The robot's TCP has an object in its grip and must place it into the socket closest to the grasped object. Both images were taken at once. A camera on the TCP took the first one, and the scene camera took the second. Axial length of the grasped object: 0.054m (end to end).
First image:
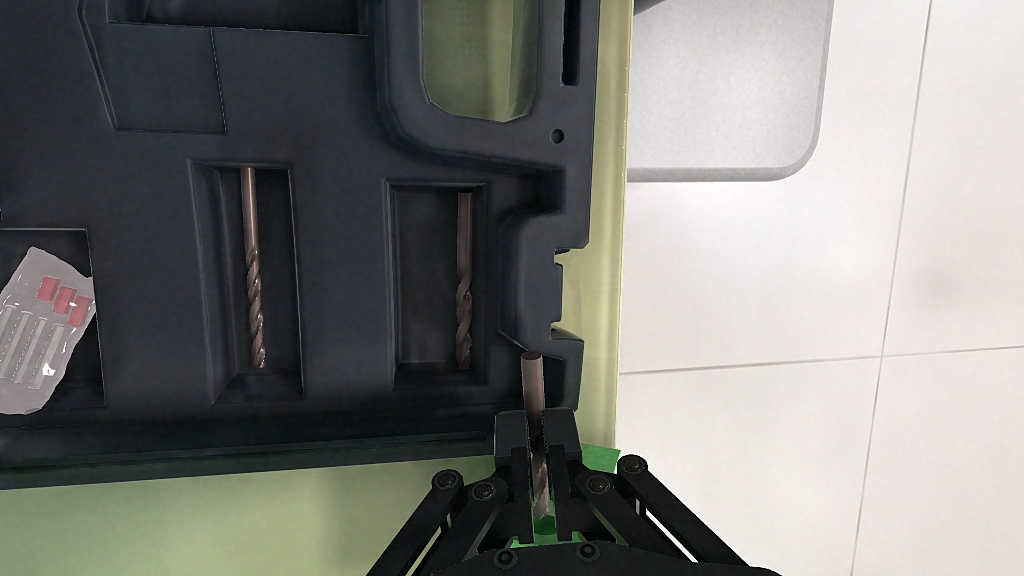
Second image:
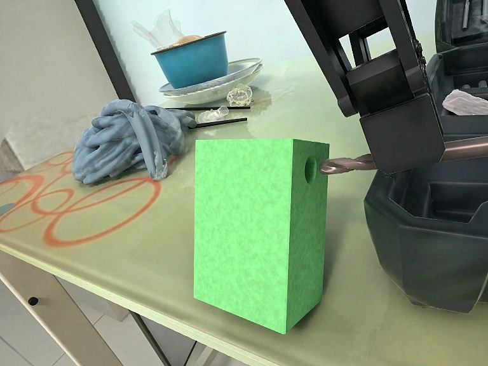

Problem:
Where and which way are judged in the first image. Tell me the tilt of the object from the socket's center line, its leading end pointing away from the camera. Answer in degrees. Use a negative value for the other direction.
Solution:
+9
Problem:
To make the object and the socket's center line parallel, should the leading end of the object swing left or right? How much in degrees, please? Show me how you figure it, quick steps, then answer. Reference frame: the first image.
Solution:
Leading end at (541, 517)
50 mm back along its center line: (531, 367)
If it were straight, that would be at (549, 356)
The difference has a component of 17.0 px left
At about 3.67 px/mm, that's 17.0 / 3.67 = 4.6 mm
Its back end leans asin(4.6 / 50) = 5° that way, so its leading end points right
So: Left, 5°
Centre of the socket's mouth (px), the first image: (544, 524)
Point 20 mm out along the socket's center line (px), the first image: (547, 463)
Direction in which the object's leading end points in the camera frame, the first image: [0.07, 0.93, 0.36]
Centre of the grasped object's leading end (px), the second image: (318, 168)
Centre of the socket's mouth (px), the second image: (310, 169)
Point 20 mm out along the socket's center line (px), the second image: (368, 172)
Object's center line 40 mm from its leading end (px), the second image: (450, 151)
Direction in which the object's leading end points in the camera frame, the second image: [-0.83, 0.10, 0.55]
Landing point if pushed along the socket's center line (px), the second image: (311, 168)
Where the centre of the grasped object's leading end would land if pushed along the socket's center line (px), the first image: (541, 524)
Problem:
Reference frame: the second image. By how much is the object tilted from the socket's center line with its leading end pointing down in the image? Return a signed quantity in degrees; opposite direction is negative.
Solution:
+10
